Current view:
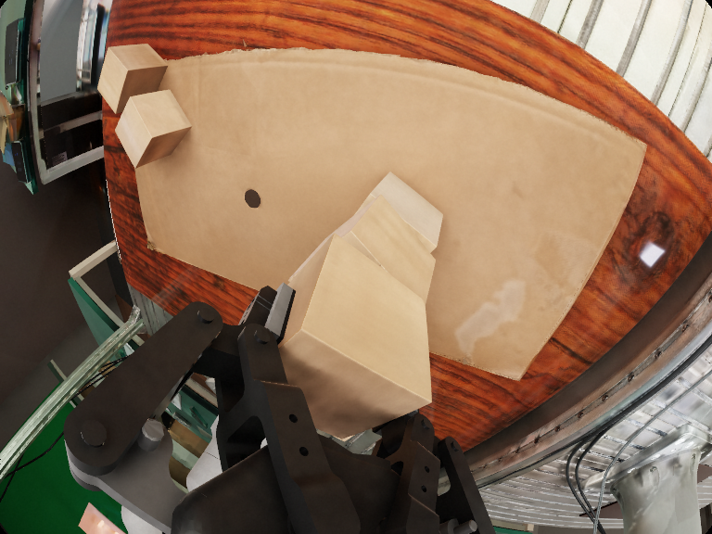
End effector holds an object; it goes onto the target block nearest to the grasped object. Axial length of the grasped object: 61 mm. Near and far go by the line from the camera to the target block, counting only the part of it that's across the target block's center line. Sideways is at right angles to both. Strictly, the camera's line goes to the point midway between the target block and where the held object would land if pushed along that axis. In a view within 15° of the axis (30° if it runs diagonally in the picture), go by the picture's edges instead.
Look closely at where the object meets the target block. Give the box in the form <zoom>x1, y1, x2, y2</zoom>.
<zoom>200, 170, 500, 470</zoom>
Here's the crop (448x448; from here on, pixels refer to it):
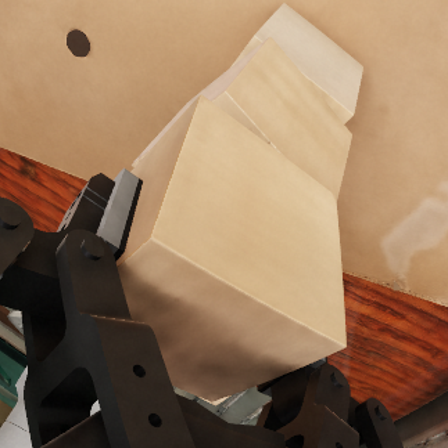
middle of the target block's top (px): (226, 189)
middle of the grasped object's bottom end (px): (219, 195)
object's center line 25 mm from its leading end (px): (208, 246)
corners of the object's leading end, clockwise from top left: (200, 92), (336, 195), (233, 269), (111, 193)
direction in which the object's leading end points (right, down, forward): [0.11, -0.57, 0.81]
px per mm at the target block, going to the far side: 1.9
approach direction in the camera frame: [0.33, -0.52, 0.79]
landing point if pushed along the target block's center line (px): (229, 178)
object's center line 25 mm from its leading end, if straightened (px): (191, 242)

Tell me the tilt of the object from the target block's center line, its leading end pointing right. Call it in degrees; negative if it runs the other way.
-12

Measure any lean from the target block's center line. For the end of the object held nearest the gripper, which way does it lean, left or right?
right

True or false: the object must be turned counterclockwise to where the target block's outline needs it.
False

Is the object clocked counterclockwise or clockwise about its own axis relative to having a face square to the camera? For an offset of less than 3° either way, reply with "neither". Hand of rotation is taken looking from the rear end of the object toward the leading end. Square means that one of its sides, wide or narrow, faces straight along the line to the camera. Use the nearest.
clockwise

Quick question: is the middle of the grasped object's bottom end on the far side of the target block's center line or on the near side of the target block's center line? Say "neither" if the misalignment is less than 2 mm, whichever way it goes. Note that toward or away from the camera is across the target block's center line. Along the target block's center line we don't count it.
near side
